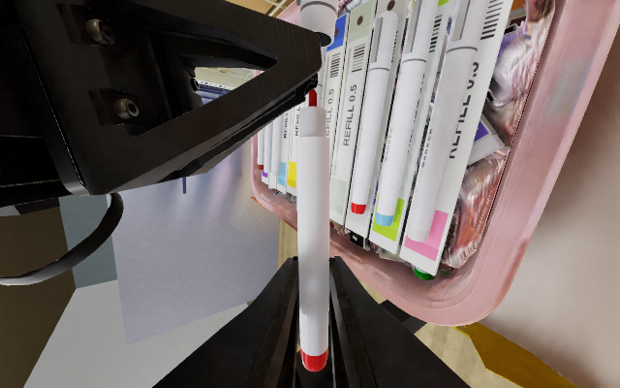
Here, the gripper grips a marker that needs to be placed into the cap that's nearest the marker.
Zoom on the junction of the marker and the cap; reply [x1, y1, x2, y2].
[210, 0, 480, 270]
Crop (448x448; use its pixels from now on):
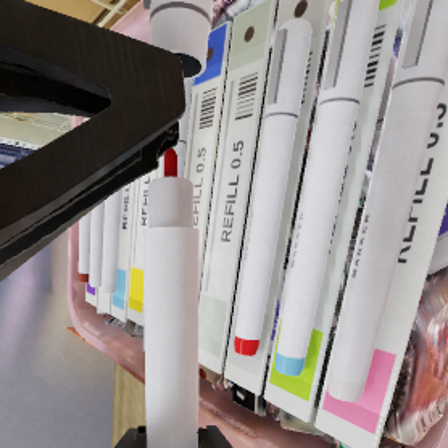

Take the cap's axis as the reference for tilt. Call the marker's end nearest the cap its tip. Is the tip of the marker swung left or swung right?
It's swung left.

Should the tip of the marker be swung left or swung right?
It should be swung right.

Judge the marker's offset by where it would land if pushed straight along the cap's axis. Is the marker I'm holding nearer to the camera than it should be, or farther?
It's nearer than it should be.

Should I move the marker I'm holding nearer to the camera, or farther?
I should move it farther.

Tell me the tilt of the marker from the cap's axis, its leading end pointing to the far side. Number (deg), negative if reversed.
2.7

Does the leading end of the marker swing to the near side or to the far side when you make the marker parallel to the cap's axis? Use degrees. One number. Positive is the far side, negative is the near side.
-2.7

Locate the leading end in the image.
(170, 148)

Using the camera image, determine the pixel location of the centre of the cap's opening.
(177, 66)

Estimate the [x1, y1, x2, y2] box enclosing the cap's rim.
[152, 52, 201, 78]

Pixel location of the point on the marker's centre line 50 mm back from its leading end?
(171, 363)

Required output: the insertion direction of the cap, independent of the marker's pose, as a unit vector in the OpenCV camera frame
[0.08, -0.98, -0.19]

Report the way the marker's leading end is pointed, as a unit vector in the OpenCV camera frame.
[-0.01, -0.99, -0.15]

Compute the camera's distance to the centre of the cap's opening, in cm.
10.2 cm

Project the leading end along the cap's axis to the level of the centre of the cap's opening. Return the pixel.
(177, 51)

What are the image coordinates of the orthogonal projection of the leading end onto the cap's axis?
(170, 155)

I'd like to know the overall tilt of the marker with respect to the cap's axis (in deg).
5.6°
